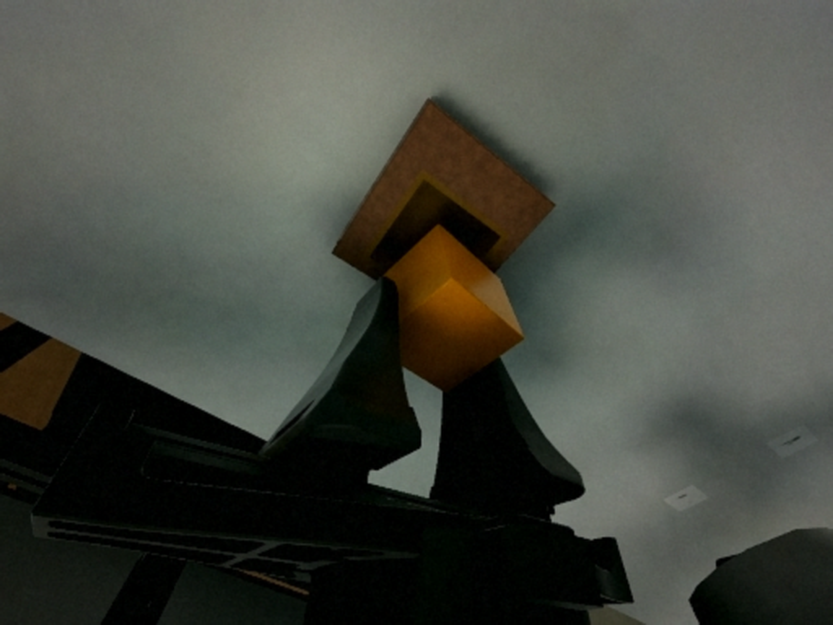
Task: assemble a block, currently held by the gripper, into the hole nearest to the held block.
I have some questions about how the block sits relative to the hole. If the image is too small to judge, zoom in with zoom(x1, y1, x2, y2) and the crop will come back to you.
zoom(310, 150, 580, 420)
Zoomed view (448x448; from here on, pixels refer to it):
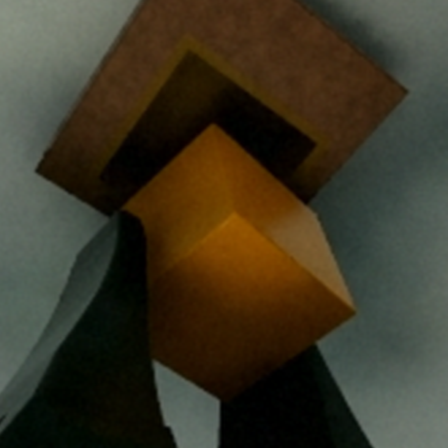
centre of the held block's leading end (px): [210, 218]
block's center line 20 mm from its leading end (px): [219, 264]
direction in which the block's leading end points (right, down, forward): [-0.06, -0.62, 0.78]
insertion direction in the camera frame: [0.00, -0.52, 0.86]
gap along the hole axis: 4.2 mm
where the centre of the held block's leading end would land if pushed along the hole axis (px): [209, 211]
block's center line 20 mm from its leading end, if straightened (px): [214, 255]
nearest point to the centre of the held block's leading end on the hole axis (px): [206, 167]
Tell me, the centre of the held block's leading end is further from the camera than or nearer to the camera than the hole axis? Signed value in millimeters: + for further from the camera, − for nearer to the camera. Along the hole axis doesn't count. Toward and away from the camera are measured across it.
14.6
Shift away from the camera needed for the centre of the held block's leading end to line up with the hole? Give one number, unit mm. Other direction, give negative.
-14.6
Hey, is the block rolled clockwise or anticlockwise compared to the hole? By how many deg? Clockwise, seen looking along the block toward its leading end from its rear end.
9° clockwise
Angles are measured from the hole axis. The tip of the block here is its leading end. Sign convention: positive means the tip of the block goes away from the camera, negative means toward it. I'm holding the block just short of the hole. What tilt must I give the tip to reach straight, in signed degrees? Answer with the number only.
8
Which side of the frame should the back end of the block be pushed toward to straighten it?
Left
